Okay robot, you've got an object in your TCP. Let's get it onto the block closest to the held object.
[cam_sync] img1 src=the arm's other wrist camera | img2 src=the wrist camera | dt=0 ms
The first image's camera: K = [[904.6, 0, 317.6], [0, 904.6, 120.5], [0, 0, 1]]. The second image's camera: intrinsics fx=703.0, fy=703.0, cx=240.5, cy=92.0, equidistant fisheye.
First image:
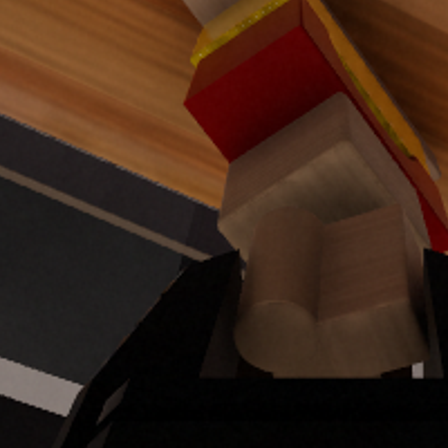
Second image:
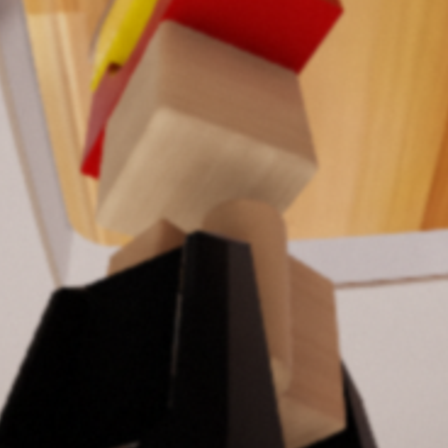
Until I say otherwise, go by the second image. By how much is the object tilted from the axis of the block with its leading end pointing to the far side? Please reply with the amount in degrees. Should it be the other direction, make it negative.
1
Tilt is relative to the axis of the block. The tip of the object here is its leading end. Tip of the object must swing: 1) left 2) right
1
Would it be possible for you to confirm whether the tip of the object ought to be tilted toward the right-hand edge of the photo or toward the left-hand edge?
It ought to be tilted toward the left-hand edge.
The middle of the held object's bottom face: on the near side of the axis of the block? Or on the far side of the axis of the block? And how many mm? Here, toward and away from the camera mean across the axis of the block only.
0 mm
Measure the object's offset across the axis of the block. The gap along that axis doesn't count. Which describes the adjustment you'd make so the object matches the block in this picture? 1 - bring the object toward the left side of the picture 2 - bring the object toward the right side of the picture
1
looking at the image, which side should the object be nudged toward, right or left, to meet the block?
left
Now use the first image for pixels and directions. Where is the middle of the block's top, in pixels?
(325, 244)
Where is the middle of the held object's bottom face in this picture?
(335, 274)
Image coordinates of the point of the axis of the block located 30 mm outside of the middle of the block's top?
(329, 341)
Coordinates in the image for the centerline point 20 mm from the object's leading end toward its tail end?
(331, 354)
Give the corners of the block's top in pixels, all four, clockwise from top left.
(213, 227), (348, 140), (436, 260), (305, 338)
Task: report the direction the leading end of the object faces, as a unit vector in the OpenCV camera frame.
[0.04, -0.42, 0.91]
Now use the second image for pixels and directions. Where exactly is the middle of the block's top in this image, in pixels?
(203, 201)
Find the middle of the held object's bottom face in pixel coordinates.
(223, 269)
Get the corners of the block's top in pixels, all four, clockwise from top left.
(158, 110), (322, 171), (239, 273), (91, 227)
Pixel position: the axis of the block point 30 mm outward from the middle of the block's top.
(208, 353)
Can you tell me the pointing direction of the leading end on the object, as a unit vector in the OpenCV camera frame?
[0.02, -0.58, 0.81]
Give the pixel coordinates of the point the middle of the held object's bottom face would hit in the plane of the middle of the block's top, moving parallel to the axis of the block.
(219, 201)
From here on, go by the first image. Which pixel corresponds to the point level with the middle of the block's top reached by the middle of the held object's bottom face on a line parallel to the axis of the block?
(332, 232)
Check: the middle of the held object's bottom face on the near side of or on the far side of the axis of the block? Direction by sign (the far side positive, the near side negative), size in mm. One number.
-2
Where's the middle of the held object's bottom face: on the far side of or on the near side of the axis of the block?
Near side
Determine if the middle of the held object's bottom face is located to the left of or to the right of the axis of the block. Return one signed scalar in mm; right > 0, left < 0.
1
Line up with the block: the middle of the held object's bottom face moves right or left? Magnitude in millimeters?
Left, 1 mm
